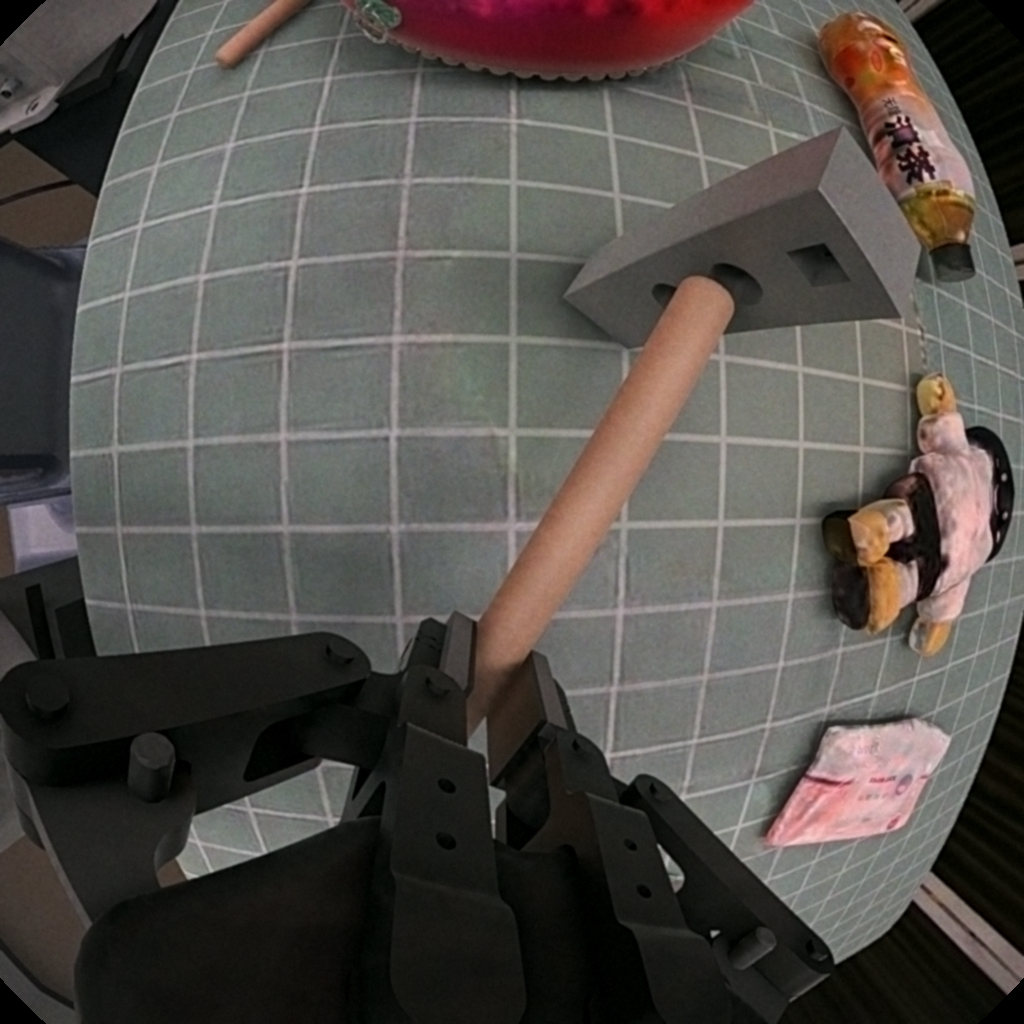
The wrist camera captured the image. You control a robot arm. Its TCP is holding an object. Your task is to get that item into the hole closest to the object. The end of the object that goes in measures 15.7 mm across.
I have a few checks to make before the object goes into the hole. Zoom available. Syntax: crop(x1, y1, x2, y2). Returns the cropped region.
crop(550, 190, 800, 440)
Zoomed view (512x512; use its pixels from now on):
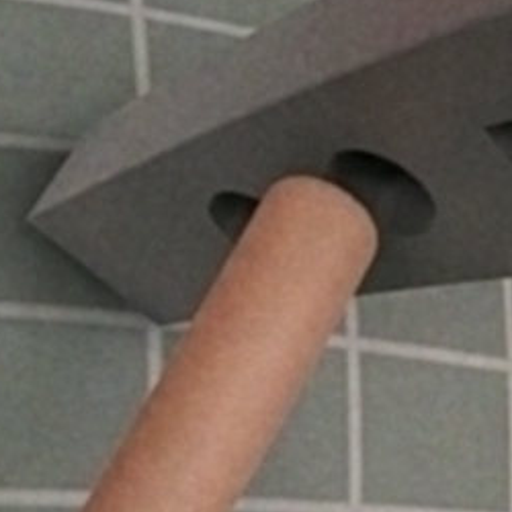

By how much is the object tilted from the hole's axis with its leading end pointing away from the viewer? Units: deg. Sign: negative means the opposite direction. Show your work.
If it were straight, the object would be seen about 57° from end-on
It's seen about 62° from end-on
Its rear end leans 62 - 57 = 5° away from the viewer, so its leading end points toward the viewer
Final answer: -5

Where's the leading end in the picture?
[331, 204]

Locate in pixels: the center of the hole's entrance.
[379, 194]

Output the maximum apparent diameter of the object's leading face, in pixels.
110 px

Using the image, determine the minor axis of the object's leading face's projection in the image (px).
49 px

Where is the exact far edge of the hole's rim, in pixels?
[363, 221]

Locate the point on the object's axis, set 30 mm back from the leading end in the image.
[225, 391]

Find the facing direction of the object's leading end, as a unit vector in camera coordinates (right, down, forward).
[0.51, -0.85, -0.12]

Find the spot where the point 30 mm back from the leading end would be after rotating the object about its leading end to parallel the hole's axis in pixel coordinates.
[228, 384]

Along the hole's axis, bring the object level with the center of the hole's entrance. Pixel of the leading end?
[348, 174]
